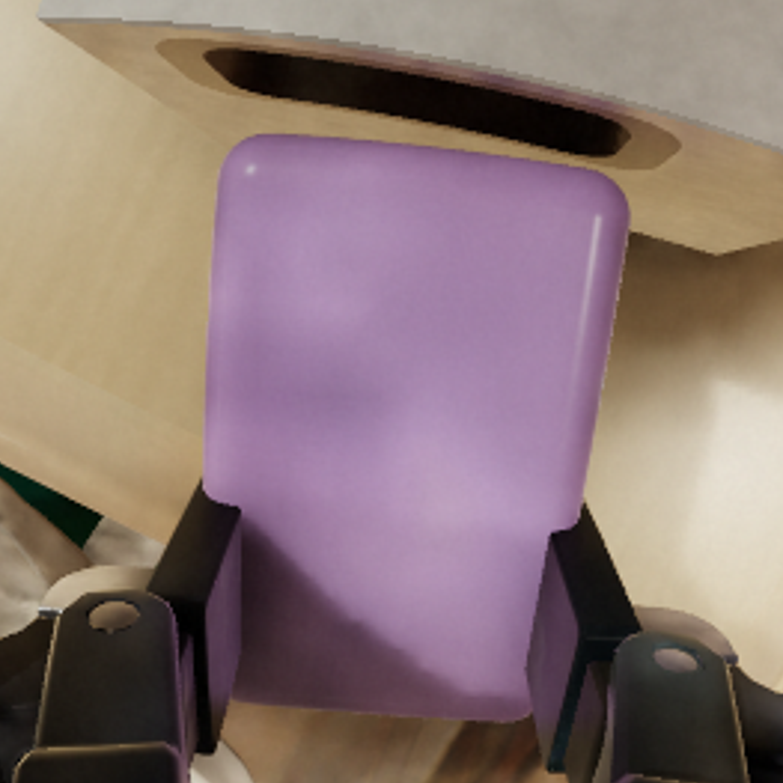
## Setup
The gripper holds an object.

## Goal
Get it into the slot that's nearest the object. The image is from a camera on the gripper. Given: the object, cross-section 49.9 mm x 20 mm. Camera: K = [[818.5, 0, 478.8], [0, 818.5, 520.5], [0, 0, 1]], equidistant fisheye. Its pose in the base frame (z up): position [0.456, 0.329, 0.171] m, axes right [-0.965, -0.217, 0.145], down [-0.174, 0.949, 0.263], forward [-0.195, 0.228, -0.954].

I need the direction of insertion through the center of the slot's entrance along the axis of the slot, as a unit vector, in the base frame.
[0.00, -1.00, 0.00]
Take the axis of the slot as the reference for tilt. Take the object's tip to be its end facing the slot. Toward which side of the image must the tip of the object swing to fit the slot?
Right
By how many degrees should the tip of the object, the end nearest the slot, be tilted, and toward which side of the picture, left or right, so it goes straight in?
6° to the right
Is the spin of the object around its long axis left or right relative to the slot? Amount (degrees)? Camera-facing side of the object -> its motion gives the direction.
right, 6°
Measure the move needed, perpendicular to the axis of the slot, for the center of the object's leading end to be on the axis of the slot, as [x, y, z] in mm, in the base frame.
[3.2, 0.0, -0.1]
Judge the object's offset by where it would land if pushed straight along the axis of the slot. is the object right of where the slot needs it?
yes
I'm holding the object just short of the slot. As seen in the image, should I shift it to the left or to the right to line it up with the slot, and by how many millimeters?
To the left, 3.2 mm
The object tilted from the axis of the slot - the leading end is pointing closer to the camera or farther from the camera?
closer
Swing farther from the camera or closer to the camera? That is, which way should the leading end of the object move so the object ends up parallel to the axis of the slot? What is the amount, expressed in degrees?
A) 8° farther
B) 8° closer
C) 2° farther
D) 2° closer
A
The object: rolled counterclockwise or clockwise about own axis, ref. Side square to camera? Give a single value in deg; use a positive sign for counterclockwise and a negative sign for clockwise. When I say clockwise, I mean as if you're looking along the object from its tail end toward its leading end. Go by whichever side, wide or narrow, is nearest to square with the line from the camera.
-1
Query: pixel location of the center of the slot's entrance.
(415, 99)
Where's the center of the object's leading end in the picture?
(430, 148)
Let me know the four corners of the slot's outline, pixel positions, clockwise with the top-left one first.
(188, 44), (642, 126), (607, 163), (238, 93)
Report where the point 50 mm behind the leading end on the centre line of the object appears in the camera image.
(388, 523)
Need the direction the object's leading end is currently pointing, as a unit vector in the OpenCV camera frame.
[0.13, -0.92, -0.38]
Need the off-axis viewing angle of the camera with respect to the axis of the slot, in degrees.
75°
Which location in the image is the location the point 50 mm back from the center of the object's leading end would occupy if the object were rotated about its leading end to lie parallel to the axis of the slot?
(348, 535)
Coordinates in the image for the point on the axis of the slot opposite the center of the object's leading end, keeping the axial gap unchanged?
(405, 142)
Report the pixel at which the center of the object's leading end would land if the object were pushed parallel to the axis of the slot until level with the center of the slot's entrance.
(440, 104)
